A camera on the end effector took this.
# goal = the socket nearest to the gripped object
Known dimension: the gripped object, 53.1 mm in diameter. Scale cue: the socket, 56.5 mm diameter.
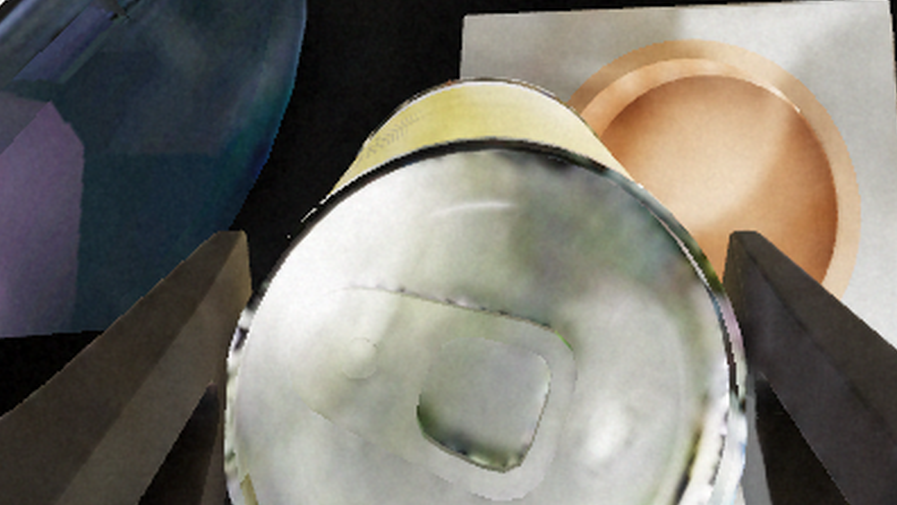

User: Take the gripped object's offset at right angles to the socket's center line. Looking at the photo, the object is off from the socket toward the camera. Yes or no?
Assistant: No

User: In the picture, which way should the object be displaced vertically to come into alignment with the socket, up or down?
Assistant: Up

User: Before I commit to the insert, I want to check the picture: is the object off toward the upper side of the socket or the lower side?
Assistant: It's off toward the lower side in the picture.

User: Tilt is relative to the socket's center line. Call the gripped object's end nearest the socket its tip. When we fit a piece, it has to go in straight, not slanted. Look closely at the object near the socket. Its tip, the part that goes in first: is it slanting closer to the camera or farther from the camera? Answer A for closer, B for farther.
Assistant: B

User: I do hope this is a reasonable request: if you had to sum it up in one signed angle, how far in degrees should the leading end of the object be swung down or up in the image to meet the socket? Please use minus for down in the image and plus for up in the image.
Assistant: -10.4°

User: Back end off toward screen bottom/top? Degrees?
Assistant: Toward screen bottom, 10.4°
